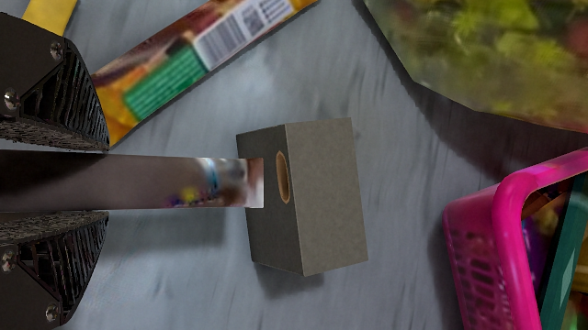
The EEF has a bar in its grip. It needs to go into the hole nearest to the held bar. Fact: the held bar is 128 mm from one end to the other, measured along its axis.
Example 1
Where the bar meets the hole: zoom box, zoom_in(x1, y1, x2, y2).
zoom_in(50, 0, 340, 290)
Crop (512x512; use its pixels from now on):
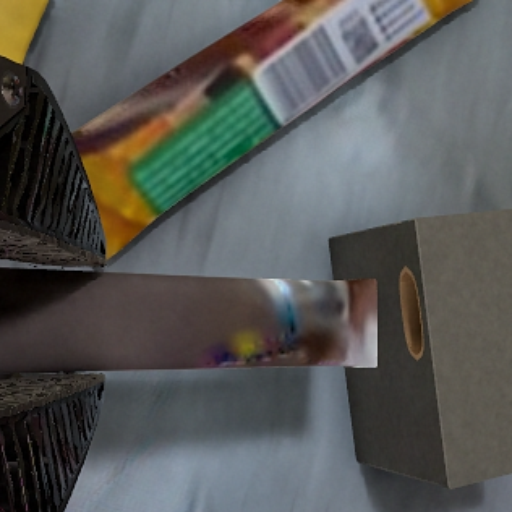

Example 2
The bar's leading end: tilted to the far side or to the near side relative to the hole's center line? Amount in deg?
10 degrees to the far side

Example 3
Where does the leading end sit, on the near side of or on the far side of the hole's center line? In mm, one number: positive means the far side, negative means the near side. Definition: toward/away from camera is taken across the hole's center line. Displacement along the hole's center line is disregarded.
-14.6

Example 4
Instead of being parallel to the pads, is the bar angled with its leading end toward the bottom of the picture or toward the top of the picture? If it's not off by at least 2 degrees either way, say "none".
none

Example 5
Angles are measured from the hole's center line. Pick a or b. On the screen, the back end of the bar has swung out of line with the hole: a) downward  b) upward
b

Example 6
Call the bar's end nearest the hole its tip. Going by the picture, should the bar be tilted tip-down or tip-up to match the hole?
tip-up

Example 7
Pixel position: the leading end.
(377,323)

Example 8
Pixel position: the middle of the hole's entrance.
(411,313)

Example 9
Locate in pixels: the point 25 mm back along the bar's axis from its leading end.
(290,322)

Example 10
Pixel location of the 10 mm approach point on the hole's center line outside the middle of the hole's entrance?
(378,318)

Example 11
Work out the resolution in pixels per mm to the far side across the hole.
1.7

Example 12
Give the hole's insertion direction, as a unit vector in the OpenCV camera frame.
[0.87, -0.12, 0.48]

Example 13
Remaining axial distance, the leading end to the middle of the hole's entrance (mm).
17.6 mm

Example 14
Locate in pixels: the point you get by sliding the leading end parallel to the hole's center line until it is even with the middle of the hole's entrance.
(437,313)

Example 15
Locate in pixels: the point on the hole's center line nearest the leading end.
(353,322)
